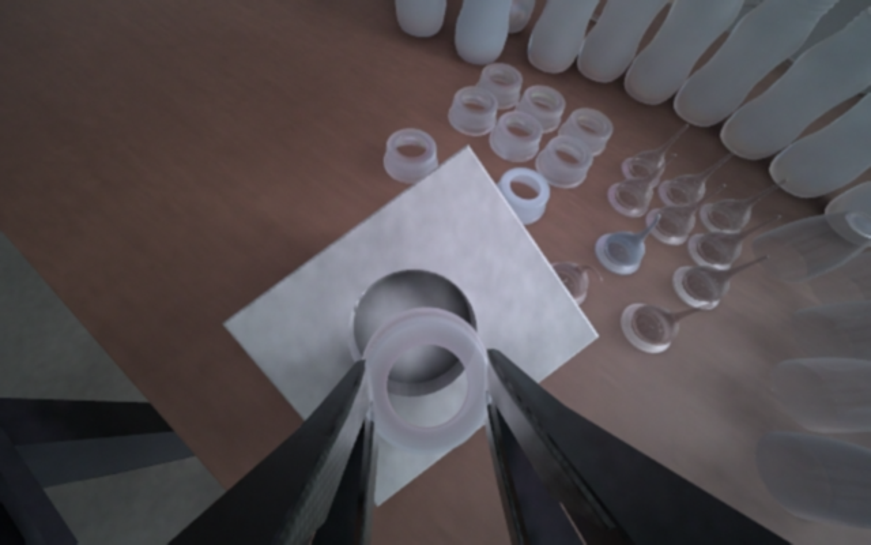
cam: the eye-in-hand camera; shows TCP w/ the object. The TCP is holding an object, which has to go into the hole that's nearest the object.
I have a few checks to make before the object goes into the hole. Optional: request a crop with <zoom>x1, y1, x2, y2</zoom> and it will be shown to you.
<zoom>240, 215, 570, 545</zoom>
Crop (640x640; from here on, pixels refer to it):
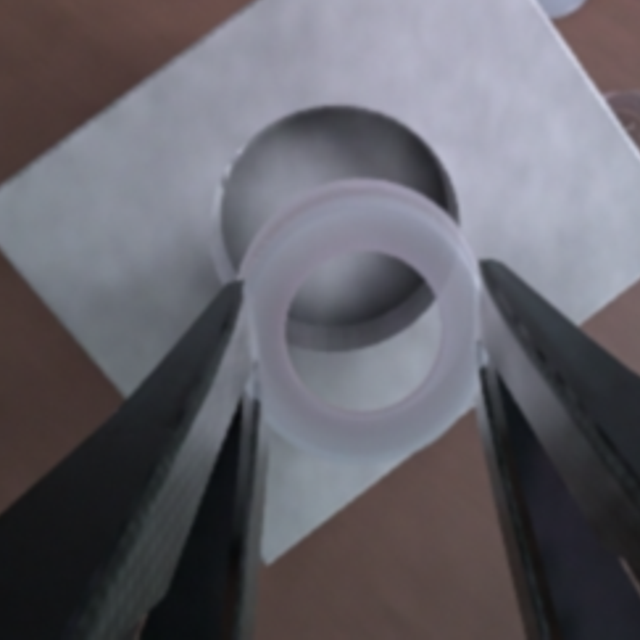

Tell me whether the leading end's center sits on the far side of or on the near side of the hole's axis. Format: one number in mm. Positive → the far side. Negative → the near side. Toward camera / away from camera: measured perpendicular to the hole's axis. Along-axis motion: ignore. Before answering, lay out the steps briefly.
Leading end at (360, 302), hole at (337, 230)
Gap along the axis ≈ 4.9 mm
Pushed straight in, it lands at (358, 292)
Its miss has a component of 64.5 px to the far side
Scale that way ≈ 5.24 px/mm
Offset = 64.5 / 5.24 = 12.3 mm
Final answer: +12.3

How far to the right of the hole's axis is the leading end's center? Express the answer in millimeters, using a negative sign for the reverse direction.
+2.7

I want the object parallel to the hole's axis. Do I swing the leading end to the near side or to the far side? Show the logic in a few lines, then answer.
If it were straight, the object would be seen about 22° from end-on
It's seen about 13° from end-on
Its rear end leans 22 - 13 = 9° to the near side, so its leading end points to the far side
Final answer: near side
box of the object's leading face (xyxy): [236, 178, 481, 431]
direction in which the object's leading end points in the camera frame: [-0.06, 0.08, 0.99]
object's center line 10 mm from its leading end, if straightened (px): (363, 326)
